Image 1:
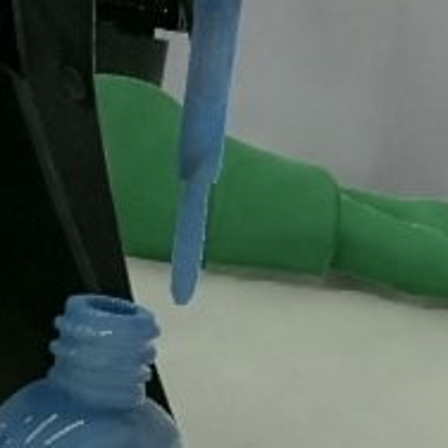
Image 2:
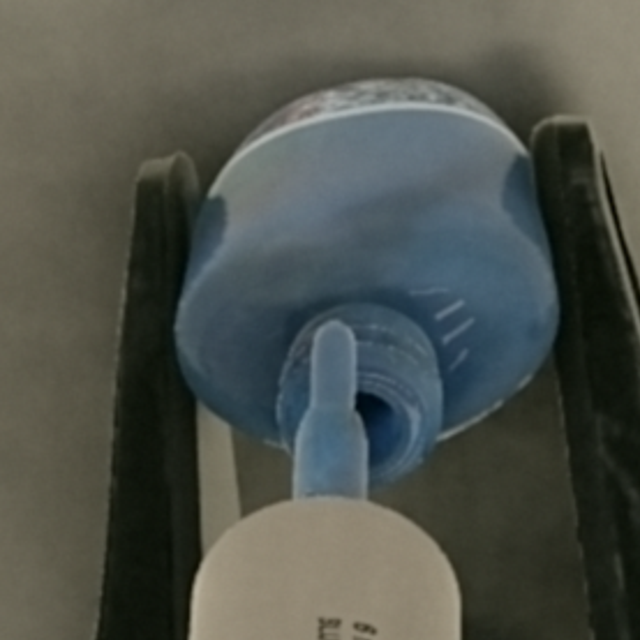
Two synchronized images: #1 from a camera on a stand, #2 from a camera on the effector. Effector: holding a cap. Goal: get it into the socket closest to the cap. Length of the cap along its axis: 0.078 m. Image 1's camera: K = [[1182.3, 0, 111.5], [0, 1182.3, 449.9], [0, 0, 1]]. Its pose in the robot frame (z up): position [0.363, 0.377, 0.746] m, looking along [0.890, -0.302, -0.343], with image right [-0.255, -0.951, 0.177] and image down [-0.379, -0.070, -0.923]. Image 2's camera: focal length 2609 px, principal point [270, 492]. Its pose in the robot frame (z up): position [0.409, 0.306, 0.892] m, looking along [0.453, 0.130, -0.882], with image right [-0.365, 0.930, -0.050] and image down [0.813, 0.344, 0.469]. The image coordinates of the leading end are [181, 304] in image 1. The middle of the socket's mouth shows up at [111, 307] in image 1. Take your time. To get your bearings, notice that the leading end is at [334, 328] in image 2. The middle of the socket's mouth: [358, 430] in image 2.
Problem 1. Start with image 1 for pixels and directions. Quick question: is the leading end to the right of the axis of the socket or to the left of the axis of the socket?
Right
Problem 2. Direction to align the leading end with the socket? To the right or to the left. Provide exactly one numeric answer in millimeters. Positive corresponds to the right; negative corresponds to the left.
-7.8
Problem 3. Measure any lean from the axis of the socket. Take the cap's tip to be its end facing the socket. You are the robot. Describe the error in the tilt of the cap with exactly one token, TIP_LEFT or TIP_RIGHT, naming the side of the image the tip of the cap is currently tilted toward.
TIP_RIGHT
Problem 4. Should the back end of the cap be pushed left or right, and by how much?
Right, 4°
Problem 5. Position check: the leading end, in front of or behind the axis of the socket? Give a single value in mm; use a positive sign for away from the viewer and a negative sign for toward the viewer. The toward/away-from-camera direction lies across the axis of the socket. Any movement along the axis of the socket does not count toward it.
-6.4
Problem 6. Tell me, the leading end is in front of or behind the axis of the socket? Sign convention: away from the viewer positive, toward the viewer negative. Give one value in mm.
-6.4
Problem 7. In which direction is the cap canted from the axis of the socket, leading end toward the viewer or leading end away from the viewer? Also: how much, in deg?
Toward, 4°
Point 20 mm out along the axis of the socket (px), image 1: [143, 135]
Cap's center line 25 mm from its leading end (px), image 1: [210, 71]
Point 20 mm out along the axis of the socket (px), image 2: [352, 558]
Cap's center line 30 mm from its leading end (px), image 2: [327, 565]
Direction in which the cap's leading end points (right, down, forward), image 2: [0.04, -0.56, 0.83]
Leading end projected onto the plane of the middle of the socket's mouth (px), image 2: [336, 310]
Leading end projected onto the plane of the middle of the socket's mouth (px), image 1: [175, 332]
